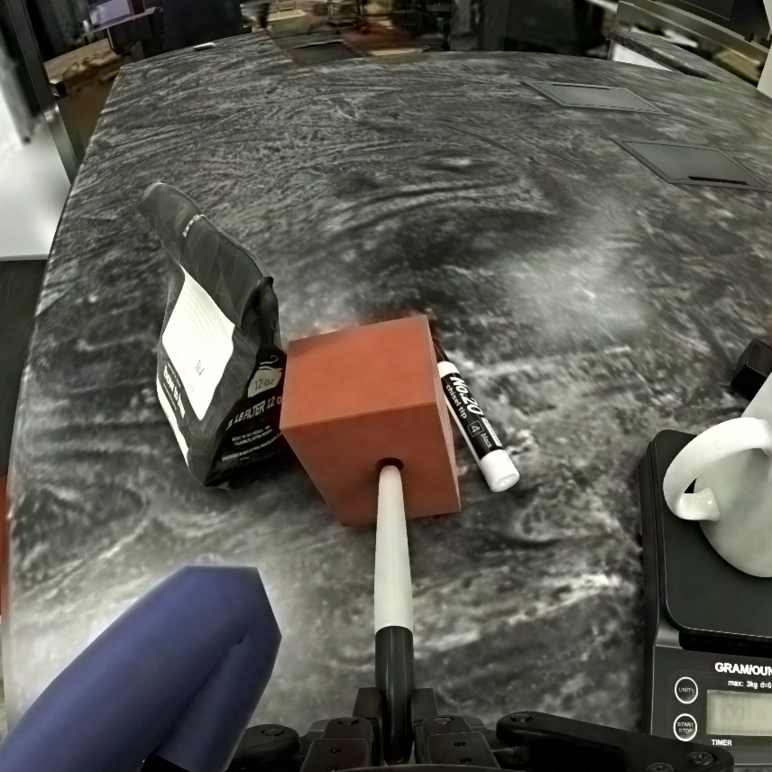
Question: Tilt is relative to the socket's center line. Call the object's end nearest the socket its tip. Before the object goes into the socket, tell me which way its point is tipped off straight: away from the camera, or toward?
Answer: Away

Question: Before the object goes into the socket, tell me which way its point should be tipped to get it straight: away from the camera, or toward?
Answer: Toward

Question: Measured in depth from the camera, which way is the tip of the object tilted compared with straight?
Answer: Away from the camera
